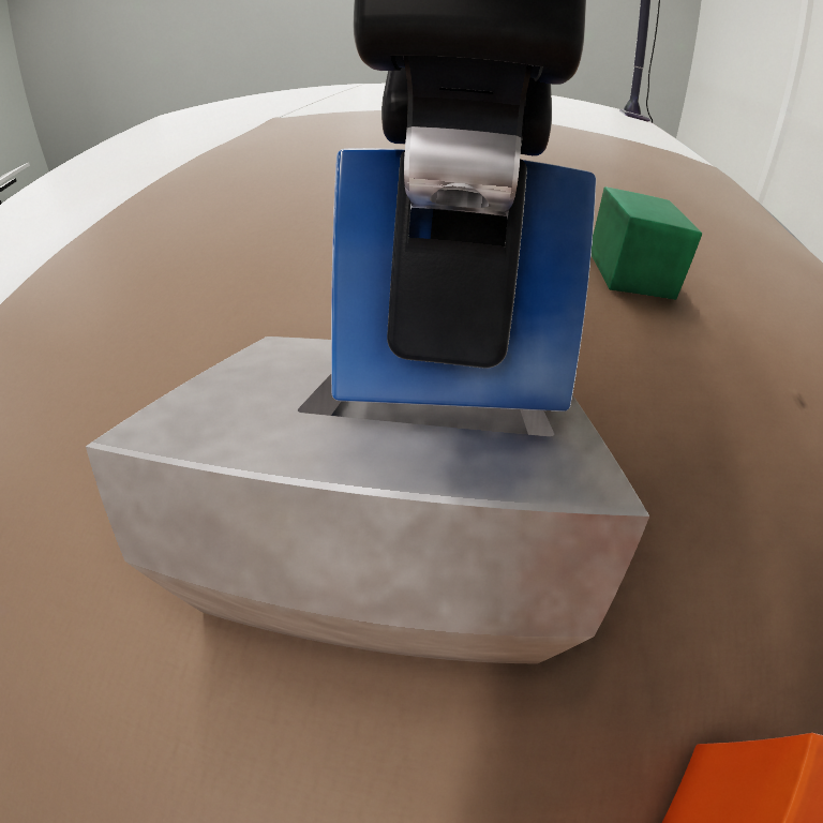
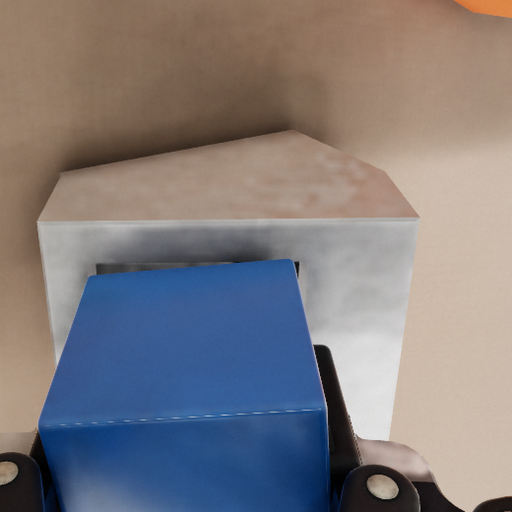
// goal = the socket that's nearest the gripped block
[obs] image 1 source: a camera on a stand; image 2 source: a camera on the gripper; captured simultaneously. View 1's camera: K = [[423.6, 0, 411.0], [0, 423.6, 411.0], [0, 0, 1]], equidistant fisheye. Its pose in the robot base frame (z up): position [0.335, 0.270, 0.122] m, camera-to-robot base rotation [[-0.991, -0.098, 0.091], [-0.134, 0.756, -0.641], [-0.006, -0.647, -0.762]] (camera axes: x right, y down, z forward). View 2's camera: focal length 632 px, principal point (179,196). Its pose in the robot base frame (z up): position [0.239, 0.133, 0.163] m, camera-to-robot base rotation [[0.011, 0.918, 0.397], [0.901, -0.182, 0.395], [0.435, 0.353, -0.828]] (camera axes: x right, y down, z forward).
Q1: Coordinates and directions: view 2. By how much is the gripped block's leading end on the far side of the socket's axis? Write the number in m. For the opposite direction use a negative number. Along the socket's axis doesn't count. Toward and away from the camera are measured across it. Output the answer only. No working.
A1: -0.0033
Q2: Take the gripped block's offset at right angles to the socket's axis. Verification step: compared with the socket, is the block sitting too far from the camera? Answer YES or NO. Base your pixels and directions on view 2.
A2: NO
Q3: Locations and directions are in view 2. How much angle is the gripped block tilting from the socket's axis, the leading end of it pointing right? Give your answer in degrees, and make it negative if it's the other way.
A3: 2
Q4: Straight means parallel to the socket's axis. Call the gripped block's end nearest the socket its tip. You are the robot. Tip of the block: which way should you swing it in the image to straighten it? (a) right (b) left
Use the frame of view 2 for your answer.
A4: b
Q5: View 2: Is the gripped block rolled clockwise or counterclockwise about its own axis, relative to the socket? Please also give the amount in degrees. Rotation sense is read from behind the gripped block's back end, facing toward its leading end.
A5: counterclockwise, 6°
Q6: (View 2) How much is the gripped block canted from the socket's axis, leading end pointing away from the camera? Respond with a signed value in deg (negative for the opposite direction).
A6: -1
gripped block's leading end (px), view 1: (445,373)
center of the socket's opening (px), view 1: (432,382)
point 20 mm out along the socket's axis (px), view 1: (437,304)
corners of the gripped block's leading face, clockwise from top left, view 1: (360,348), (517,356), (571,414), (330,402)
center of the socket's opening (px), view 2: (198,353)
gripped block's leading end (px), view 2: (200,349)
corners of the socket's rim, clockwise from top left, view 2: (86,263), (308,261), (297,433), (102,433)
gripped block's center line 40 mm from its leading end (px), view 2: (196,478)
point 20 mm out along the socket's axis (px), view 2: (198,408)
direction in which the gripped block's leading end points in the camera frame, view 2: [0.05, -0.41, 0.91]
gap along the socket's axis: 0.0027 m
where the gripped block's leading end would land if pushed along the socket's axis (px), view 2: (200,342)
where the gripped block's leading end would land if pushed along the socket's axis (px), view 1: (445,383)
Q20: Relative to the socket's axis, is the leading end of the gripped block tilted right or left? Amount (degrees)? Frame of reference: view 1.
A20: right, 1°
